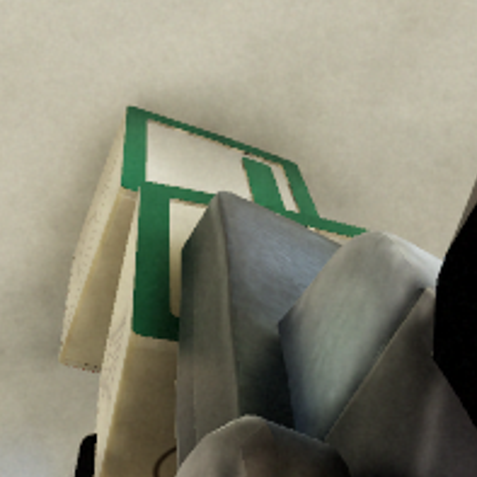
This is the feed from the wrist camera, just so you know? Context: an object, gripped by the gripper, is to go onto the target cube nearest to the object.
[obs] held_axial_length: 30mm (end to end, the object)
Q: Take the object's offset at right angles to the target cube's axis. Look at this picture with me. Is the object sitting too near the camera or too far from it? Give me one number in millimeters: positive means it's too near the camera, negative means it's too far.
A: +3 mm
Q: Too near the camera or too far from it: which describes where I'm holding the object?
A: Too near the camera.
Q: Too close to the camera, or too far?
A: Too close.
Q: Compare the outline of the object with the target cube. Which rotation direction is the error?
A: Counterclockwise
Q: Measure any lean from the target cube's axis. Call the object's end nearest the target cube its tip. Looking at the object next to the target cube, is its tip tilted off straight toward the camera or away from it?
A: Its tip is tilted off away from the camera.
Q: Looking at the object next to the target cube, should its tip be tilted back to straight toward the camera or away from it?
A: Its tip should be tilted back toward the camera.
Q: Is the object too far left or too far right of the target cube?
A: right
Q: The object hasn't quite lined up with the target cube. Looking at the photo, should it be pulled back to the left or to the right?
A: It should be pulled back to the left.
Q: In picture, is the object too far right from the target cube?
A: Yes
